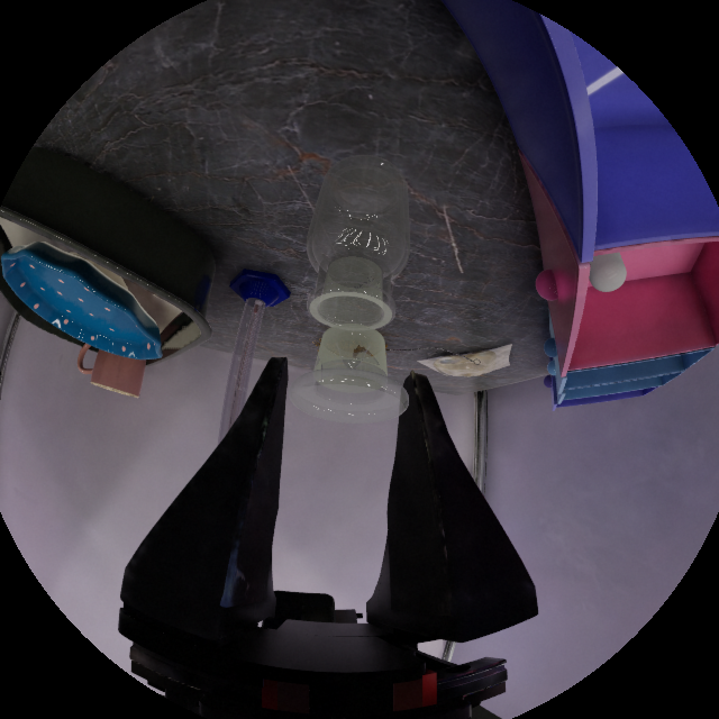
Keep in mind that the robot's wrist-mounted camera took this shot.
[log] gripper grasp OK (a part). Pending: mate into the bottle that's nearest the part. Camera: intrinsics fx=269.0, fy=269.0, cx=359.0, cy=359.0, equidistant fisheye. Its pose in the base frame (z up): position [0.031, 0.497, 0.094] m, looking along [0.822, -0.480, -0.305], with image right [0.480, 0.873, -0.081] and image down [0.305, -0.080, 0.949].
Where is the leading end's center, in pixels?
(353, 342)
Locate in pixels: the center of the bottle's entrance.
(350, 313)
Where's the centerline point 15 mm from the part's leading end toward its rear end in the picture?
(350, 381)
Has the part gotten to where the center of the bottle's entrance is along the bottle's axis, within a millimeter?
No
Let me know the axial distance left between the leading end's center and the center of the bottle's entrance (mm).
13
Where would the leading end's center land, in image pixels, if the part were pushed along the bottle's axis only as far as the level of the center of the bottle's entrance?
(356, 310)
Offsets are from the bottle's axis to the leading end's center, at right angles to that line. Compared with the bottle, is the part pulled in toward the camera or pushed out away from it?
Pulled in
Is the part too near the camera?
Yes
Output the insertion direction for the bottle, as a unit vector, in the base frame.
[0.00, 0.00, -1.00]
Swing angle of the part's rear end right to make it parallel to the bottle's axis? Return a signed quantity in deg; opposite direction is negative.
0
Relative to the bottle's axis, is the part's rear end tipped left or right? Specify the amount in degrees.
0°
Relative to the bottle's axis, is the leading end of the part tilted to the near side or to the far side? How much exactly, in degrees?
12° to the far side
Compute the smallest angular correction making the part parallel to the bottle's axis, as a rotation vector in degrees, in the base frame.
[7, 10, 0]
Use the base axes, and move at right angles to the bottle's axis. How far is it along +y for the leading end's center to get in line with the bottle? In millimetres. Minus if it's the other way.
-3
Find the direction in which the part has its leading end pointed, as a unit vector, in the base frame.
[0.18, -0.12, -0.98]
